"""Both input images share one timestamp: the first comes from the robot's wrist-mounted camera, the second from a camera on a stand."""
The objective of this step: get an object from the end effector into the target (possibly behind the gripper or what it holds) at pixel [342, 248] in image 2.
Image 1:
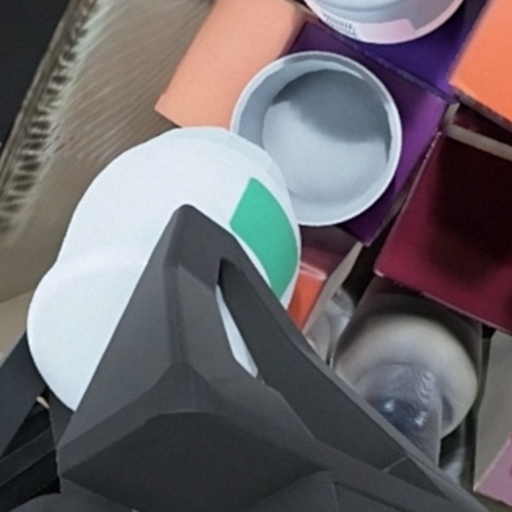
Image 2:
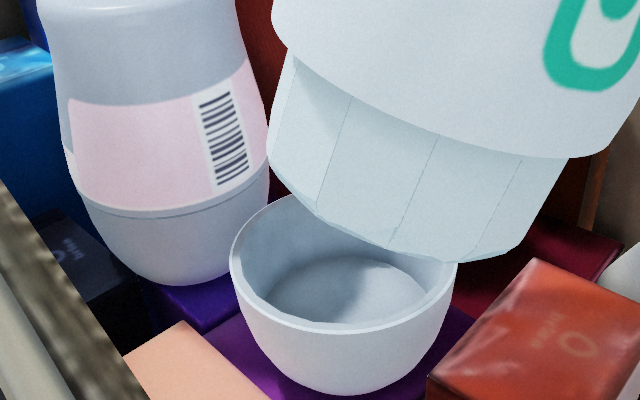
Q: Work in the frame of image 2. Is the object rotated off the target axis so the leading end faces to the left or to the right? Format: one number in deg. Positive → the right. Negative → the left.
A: -19.0

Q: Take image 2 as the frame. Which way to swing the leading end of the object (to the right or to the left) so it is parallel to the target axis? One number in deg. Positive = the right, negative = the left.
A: 19.0

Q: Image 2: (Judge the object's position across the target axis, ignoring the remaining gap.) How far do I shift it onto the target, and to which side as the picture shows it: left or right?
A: 11 mm to the left

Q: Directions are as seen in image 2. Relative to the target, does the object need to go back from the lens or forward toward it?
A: Back from the lens, 25 mm.

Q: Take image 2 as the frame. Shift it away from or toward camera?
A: Away

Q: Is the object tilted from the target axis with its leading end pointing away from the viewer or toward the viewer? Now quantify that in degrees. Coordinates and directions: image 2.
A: Toward, 3.1°

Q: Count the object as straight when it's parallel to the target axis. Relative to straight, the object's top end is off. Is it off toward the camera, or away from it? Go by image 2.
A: away

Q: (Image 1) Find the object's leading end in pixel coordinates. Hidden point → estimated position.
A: (206, 204)

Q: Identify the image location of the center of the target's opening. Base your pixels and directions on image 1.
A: (313, 138)

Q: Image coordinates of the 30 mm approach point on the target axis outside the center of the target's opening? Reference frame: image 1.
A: (290, 143)

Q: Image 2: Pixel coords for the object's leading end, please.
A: (395, 175)

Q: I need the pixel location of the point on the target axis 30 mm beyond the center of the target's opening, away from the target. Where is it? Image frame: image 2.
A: (338, 137)

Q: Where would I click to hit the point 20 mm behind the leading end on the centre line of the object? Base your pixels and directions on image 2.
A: (439, 69)

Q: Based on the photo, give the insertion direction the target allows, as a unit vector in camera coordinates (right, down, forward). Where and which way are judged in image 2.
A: [0.05, 0.81, 0.58]

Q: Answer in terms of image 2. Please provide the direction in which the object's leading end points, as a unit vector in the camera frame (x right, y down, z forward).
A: [-0.28, 0.80, 0.53]

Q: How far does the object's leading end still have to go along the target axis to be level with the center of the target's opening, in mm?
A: 37 mm

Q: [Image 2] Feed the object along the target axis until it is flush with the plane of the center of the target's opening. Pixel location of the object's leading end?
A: (393, 326)

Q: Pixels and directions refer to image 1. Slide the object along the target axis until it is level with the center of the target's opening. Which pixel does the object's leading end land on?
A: (245, 190)

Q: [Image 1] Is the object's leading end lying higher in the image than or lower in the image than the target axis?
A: Lower

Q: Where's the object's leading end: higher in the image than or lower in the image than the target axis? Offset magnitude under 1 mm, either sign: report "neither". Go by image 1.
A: Lower
